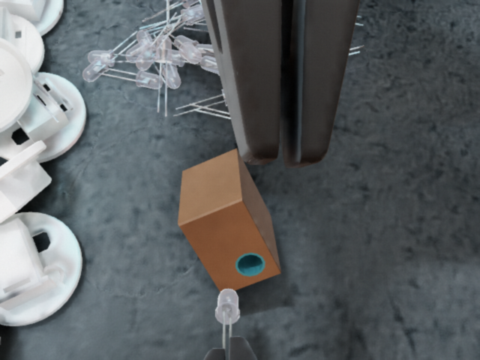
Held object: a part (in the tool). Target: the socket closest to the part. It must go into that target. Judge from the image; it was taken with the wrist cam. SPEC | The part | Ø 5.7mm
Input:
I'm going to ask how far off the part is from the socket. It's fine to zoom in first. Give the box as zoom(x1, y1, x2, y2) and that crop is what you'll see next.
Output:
zoom(140, 200, 300, 360)
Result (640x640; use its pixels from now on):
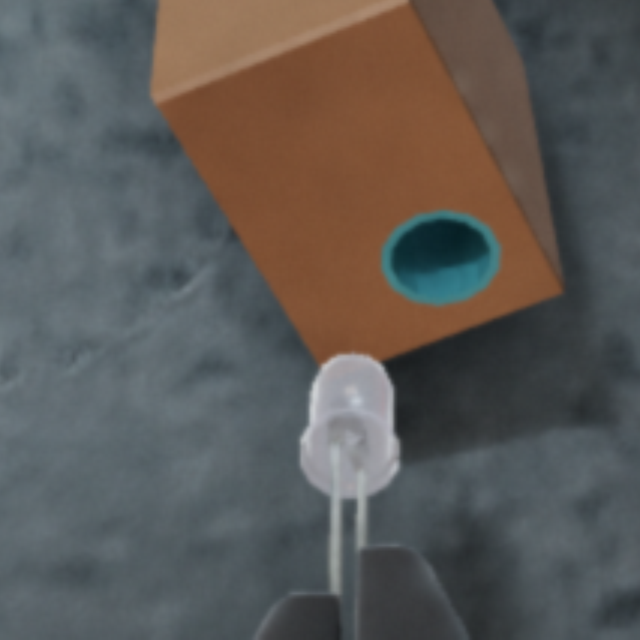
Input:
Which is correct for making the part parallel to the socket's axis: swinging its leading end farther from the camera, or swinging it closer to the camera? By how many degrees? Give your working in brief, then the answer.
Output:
If it were straight, the part would be seen about 42° from end-on
It's seen about 34° from end-on
Its back end leans 42 - 34 = 8° closer to the camera, so its leading end points farther from the camera
Final answer: Closer, 8 degrees
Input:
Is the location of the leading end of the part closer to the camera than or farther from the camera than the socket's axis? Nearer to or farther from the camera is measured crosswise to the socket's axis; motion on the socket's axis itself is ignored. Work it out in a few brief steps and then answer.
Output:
Leading end at (353, 372), socket at (440, 258)
Gap along the axis ≈ 7.1 mm
Pushed straight in, it lands at (349, 295)
Its miss has a component of 29.9 px farther from the camera
Scale that way ≈ 12.28 px/mm
Offset = 29.9 / 12.28 = 2.4 mm
Final answer: Farther
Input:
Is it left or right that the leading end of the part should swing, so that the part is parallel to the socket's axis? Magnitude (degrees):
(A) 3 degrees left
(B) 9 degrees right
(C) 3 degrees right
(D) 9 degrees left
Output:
A
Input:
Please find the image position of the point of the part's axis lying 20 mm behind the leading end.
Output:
(342, 594)
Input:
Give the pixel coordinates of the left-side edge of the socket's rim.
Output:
(390, 262)
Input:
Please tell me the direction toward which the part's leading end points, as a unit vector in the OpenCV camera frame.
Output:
[0.01, -0.38, 0.93]
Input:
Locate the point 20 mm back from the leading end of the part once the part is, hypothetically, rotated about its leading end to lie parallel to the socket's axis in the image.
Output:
(366, 633)
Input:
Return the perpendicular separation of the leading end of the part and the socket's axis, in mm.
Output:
6.4 mm
